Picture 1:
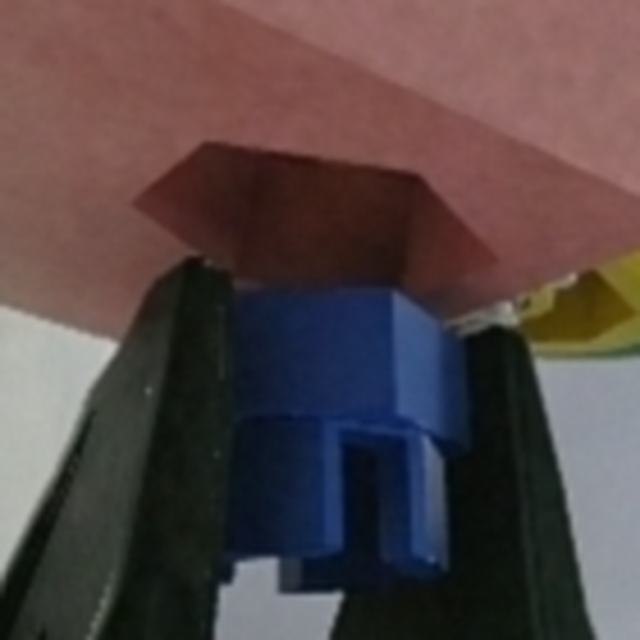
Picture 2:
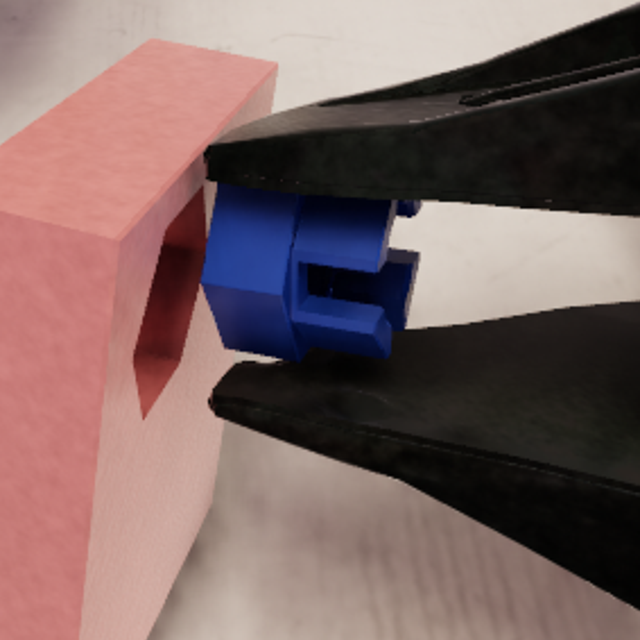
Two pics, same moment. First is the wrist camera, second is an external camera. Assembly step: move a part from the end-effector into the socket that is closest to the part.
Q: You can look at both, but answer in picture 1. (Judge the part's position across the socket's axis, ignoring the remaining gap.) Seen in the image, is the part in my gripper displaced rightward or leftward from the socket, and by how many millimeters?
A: Rightward, 1.0 mm
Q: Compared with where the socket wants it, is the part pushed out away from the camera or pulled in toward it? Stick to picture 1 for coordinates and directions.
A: Pushed out
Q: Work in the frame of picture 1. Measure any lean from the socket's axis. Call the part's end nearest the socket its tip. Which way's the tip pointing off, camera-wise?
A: Away from the camera.
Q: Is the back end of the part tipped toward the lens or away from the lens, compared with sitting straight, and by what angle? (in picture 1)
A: Toward the lens, 1.8°
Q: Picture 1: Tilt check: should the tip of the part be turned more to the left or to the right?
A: right
